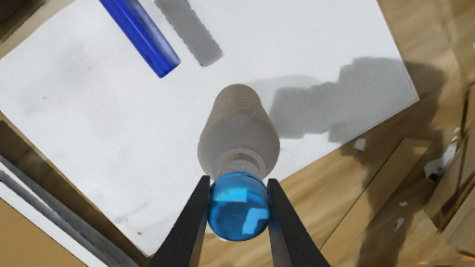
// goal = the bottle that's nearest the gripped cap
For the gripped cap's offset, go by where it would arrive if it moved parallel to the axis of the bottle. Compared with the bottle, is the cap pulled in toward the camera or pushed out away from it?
Pulled in
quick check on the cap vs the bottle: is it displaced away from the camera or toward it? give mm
toward the camera, 2.6 mm
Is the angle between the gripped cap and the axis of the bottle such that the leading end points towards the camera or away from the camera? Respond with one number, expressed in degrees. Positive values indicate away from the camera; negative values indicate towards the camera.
-0.7
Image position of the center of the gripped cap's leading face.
x=238, y=197
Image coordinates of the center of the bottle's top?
x=239, y=179
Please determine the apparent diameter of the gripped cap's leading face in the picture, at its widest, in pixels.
61 px
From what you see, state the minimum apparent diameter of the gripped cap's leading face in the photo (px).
52 px
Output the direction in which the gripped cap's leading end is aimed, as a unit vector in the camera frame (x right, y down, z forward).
[-0.04, -0.36, 0.93]
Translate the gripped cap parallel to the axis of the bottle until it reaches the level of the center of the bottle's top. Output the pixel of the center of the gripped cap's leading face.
x=236, y=175
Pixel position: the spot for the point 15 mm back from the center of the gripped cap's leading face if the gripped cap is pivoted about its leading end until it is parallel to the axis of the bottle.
x=239, y=215
